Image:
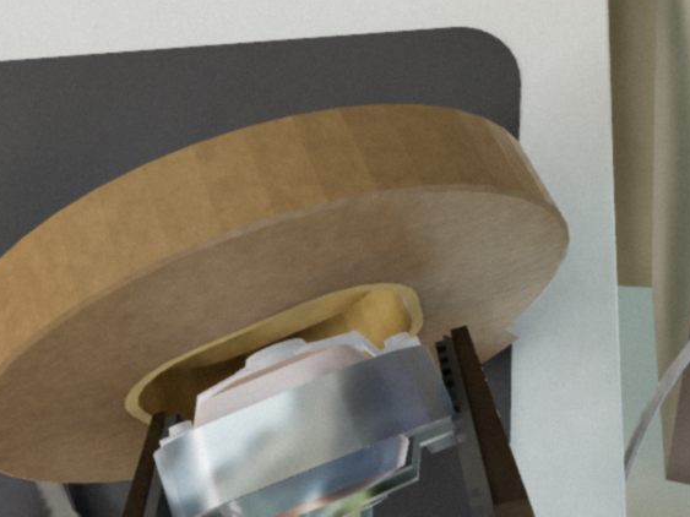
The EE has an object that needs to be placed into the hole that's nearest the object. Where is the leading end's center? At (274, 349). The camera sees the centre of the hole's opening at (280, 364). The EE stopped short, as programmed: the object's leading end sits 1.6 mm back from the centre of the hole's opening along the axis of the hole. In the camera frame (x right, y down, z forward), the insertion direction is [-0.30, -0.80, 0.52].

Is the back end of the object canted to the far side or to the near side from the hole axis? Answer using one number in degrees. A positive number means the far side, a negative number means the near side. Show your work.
If it were straight, the object would be seen about 71° from end-on
It's seen about 81° from end-on
Its back end leans 81 - 71 = 10° to the far side, so its leading end points to the near side
Answer: 10
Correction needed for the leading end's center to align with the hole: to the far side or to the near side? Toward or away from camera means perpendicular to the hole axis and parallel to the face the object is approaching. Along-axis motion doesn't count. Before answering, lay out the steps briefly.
Leading end at (274, 349), hole at (280, 364)
Gap along the axis ≈ 1.6 mm
Pushed straight in, it lands at (271, 343)
Its miss has a component of 23.2 px to the near side
Scale that way ≈ 1.49 px/mm
Offset = 23.2 / 1.49 = 15.6 mm
Answer: far side
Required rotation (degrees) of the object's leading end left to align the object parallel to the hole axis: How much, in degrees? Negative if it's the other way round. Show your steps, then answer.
Leading end at (274, 349)
30 mm back along its center line: (326, 488)
If it were straight, that would be at (323, 486)
The difference has a component of 2.8 px right
At about 4.97 px/mm, that's 2.8 / 4.97 = 0.6 mm
Its back end leans asin(0.6 / 30) = 1° that way, so its leading end points left
Answer: -1
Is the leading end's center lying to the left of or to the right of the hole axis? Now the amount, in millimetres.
left, 0.1 mm
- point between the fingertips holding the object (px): (312, 395)
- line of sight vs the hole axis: 72°
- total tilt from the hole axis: 10°
